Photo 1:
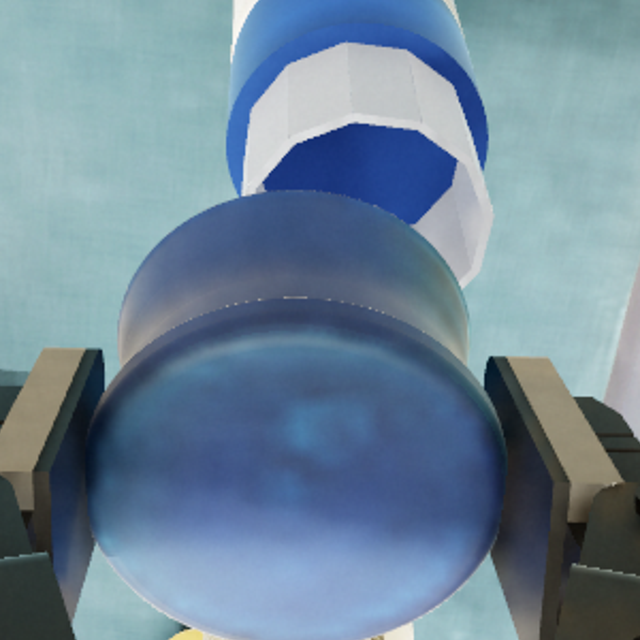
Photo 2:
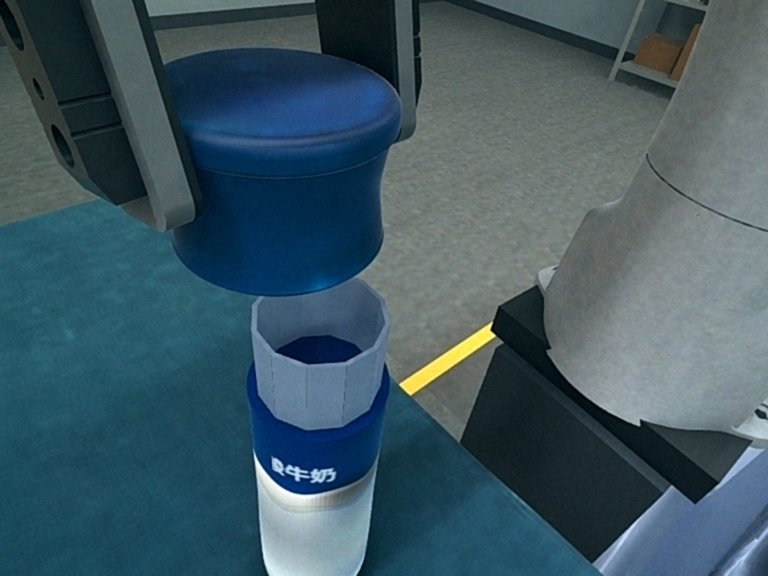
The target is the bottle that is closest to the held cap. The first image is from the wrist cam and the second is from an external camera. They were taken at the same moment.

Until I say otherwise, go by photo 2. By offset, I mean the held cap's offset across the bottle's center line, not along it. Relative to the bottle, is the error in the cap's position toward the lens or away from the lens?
Toward the lens
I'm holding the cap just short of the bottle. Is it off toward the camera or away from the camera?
It's off toward the camera.
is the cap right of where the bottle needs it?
no
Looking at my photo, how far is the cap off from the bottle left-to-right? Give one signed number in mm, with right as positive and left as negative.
-9.8 mm
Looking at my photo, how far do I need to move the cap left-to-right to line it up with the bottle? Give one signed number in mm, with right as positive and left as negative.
+9.8 mm
